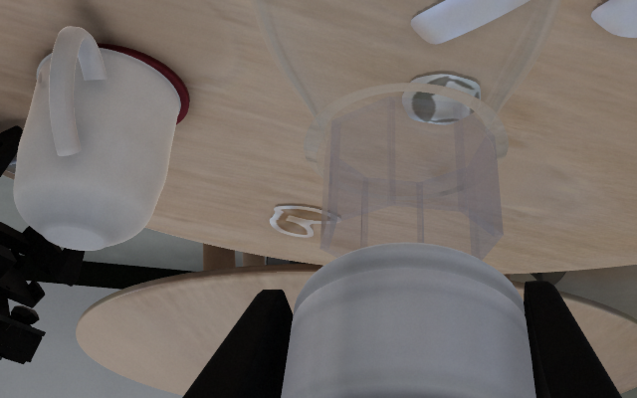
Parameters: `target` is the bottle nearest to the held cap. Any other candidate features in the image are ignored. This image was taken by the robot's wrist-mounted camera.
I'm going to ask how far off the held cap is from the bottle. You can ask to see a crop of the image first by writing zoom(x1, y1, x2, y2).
zoom(280, 88, 590, 398)
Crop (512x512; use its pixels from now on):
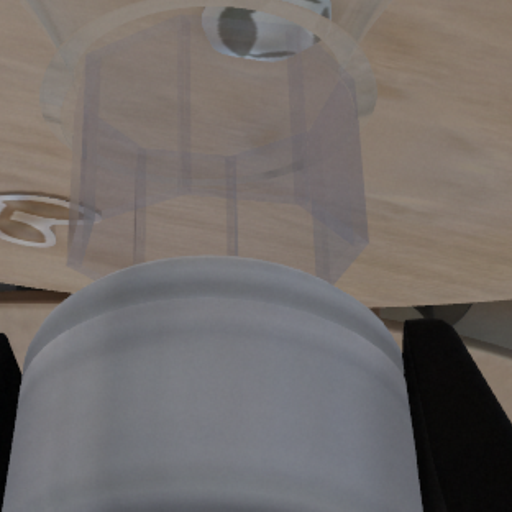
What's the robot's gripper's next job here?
Tilt the held cap's back end 16° further from the camera, pivoting on its leading end. Move the held cap 2 mm nearer to the camera. Then slide it straight on.
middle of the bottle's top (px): (211, 255)
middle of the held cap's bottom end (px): (211, 359)
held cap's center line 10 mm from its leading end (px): (211, 462)
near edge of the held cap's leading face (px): (210, 244)
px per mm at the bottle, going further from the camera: 4.5
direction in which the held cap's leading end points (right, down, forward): [0.09, -0.73, 0.68]
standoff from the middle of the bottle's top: 9 mm
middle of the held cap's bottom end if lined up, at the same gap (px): (213, 352)
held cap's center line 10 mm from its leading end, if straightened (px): (213, 474)
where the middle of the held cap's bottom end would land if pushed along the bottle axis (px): (210, 263)
